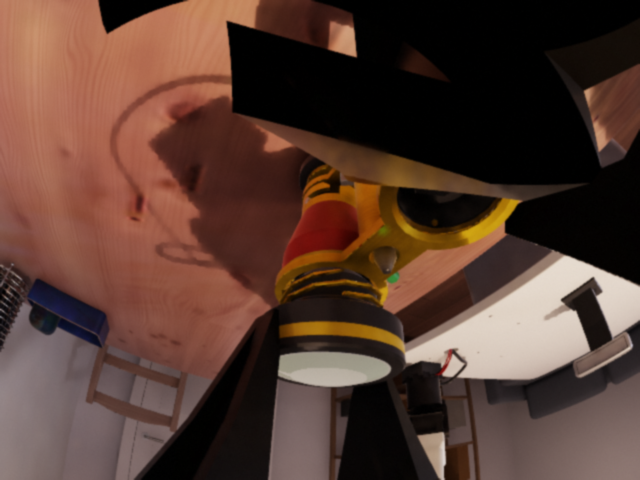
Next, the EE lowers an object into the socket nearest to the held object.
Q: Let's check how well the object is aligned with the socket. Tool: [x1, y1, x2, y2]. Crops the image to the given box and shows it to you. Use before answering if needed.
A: [90, 80, 430, 420]
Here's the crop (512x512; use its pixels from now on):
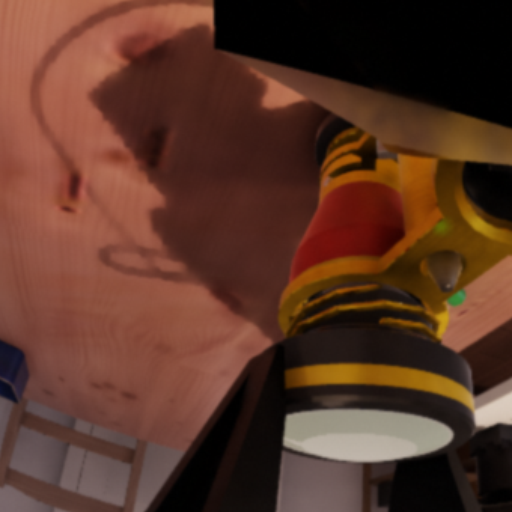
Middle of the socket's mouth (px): (363, 326)
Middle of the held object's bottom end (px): (364, 311)
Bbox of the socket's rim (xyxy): [293, 285, 432, 357]
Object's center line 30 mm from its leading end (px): (360, 419)
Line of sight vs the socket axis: 59 degrees
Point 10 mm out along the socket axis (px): (363, 354)
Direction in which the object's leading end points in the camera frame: [0.05, -0.74, 0.67]
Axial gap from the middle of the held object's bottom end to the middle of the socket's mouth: 8 mm
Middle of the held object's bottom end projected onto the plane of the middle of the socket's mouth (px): (364, 286)
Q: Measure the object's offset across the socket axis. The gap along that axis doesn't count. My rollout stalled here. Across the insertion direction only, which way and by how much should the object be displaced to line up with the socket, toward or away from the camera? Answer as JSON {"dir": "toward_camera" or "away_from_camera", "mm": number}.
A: {"dir": "away_from_camera", "mm": 21}
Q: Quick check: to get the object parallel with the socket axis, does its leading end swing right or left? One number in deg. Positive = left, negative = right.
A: 1
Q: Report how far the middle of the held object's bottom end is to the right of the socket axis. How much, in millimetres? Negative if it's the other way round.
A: 0
